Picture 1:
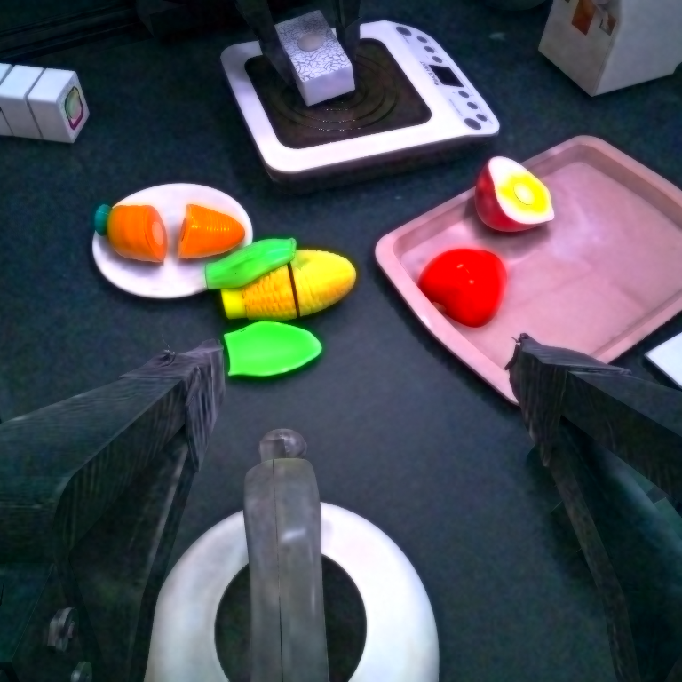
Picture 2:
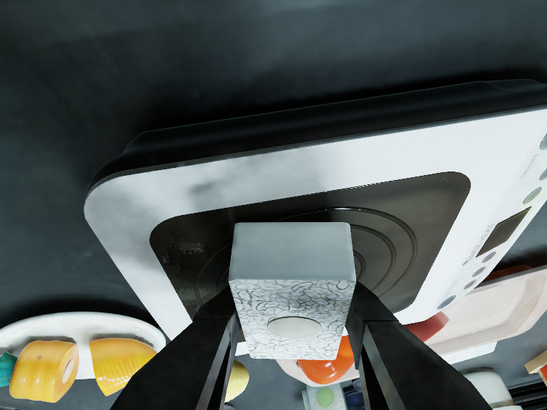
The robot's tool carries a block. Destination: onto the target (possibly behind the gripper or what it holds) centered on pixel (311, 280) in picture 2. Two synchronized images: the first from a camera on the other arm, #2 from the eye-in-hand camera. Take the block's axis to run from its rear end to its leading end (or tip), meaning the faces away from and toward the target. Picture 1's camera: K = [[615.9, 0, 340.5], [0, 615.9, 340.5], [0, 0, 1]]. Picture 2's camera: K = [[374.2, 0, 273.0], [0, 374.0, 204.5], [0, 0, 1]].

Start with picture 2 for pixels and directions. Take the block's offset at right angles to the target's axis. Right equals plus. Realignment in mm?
7 mm
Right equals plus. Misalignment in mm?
-7 mm
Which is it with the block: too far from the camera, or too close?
Too close to the camera, 18 mm.
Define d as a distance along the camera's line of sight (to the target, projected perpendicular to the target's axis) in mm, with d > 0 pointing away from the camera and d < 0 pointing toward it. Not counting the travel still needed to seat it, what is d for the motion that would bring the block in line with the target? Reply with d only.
18
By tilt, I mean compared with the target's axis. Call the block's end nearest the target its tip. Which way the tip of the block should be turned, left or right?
It should be turned to the left.
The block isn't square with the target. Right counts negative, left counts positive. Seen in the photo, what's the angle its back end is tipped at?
11°
